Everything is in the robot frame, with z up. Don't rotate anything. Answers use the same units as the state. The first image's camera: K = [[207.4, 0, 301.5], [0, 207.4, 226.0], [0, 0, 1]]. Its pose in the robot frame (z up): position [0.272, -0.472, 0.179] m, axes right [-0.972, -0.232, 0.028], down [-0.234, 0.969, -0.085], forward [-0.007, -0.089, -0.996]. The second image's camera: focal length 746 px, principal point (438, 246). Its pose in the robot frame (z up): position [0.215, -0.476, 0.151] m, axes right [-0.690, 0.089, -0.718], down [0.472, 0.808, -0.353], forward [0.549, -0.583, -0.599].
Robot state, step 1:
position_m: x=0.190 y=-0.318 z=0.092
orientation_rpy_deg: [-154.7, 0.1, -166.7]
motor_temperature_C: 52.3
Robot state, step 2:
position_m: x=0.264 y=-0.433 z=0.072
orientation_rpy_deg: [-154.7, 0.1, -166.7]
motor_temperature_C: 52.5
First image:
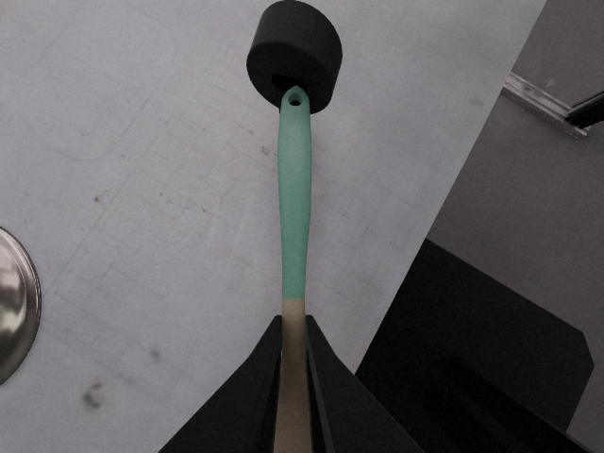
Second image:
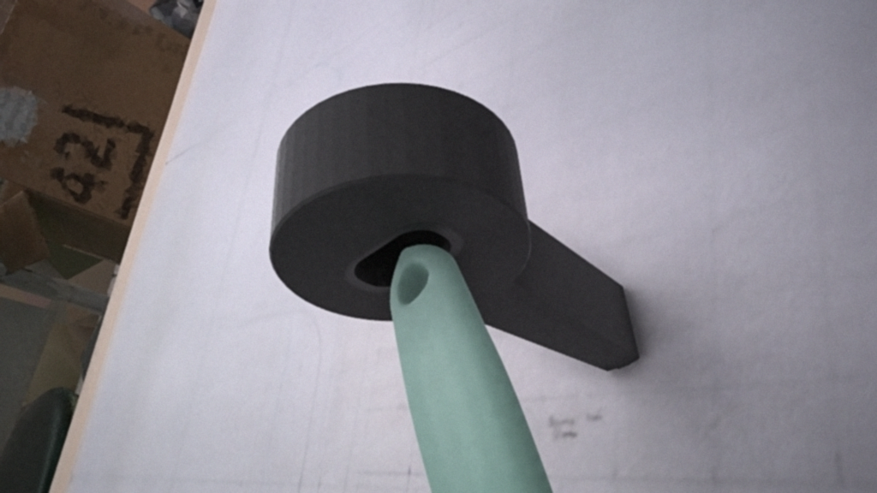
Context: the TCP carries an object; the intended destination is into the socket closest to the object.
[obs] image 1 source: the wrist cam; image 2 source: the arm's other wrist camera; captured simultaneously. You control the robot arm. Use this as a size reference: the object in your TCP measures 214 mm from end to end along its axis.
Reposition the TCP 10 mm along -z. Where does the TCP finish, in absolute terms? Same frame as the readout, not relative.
x=0.264 y=-0.433 z=0.062
